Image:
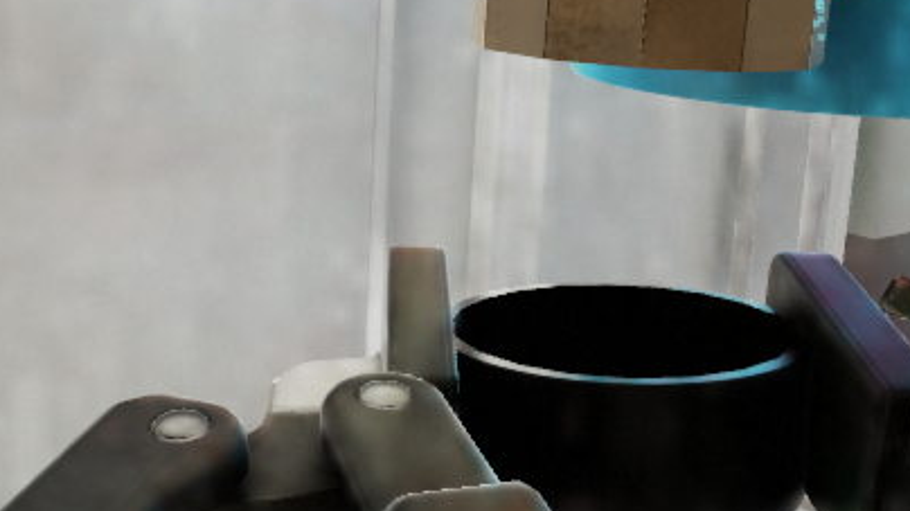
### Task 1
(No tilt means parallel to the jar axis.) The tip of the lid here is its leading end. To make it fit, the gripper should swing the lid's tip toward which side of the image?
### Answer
Right

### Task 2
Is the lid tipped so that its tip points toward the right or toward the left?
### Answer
Its tip points toward the left.

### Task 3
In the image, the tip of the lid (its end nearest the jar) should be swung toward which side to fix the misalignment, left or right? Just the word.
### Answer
right
